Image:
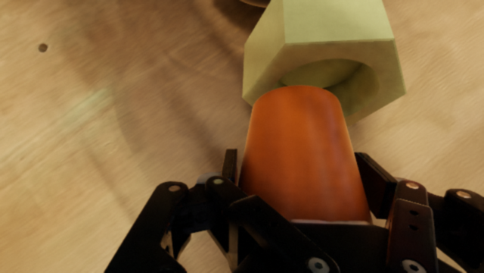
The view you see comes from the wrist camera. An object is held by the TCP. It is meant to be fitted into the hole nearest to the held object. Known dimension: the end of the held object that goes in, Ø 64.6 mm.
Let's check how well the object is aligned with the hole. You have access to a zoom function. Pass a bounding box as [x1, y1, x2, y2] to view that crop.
[190, 0, 450, 260]
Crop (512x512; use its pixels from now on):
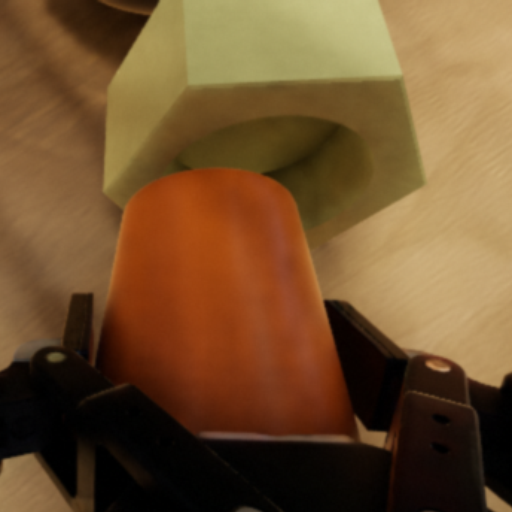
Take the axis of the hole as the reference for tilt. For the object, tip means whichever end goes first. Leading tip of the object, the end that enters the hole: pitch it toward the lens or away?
Away
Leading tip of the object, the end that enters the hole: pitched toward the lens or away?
Toward the lens
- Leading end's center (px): (206, 208)
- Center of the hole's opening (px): (260, 189)
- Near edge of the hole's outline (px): (258, 117)
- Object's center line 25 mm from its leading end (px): (208, 277)
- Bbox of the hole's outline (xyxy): [157, 115, 373, 241]
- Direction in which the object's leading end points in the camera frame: [0.05, -0.93, 0.37]
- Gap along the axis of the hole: 5.6 mm
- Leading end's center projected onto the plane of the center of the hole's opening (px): (205, 195)
